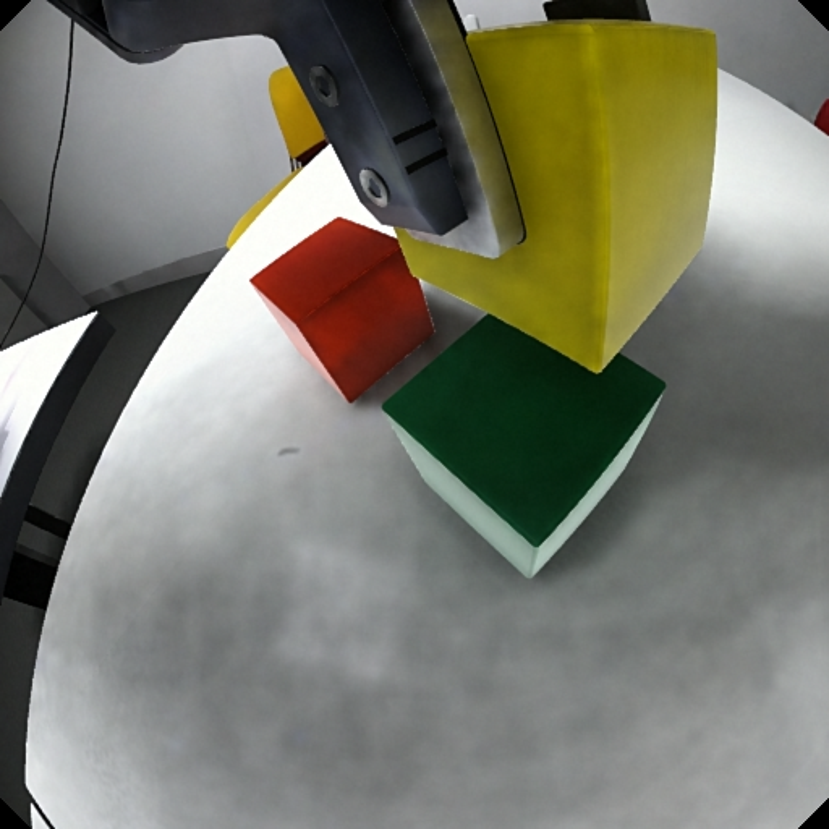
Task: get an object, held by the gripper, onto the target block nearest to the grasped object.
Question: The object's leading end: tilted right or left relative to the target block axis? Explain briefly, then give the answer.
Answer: Leading end at [562, 254]
30 mm back along its center line: [547, 123]
If it were straight, that would be at [558, 124]
The difference has a component of 10.1 px left
At about 5.59 px/mm, that's 10.1 / 5.59 = 1.8 mm
Its rear end leans asin(1.8 / 30) = 3° that way, so its leading end points right
=> right

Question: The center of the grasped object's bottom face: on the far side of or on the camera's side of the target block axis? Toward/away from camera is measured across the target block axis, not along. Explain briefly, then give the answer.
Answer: Leading end at [562, 254], target block at [525, 392]
Gap along the axis ≈ 21.1 mm
Pushed straight on, it lands at [560, 321]
Its miss has a component of 72.8 px away from the camera
Scale that way ≈ 3.19 px/mm
Offset = 72.8 / 3.19 = 22.8 mm
=> far side

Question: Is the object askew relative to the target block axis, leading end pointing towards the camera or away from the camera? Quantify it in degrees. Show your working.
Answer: If it were straight, the object would be seen about 54° from end-on
It's seen about 56° from end-on
Its rear end leans 56 - 54 = 2° away from the camera, so its leading end points towards the camera
=> towards, 2 deg

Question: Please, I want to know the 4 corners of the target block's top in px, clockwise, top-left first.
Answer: [377, 404], [511, 290], [669, 382], [537, 549]

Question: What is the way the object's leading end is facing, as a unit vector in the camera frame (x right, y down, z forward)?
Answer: [0.29, 0.55, 0.78]

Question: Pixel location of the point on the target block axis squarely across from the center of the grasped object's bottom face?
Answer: [523, 327]

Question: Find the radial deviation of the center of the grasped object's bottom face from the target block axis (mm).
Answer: 24.2 mm
